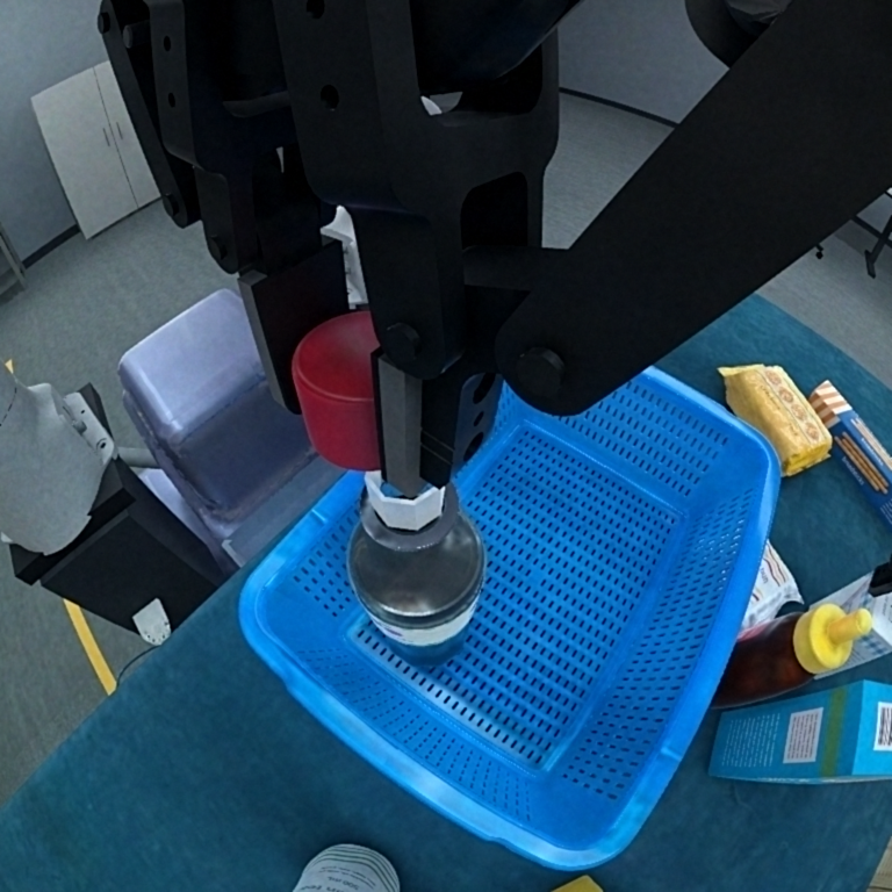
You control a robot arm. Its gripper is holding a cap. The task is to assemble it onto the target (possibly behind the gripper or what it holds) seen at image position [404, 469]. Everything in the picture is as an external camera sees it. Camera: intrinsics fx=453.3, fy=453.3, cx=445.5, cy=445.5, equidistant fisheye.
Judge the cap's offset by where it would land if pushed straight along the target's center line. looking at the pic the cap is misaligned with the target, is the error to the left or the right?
to the left
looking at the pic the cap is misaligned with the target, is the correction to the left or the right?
to the right
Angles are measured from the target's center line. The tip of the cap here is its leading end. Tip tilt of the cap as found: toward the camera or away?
As found, the tip is tilted 3° toward the camera.
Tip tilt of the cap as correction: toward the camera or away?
As correction, the tip should be tilted 3° away from the camera.
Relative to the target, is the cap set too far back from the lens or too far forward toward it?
Too far forward toward the lens, 4.9 mm.
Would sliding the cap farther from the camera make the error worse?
No
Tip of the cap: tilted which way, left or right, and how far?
3° to the left
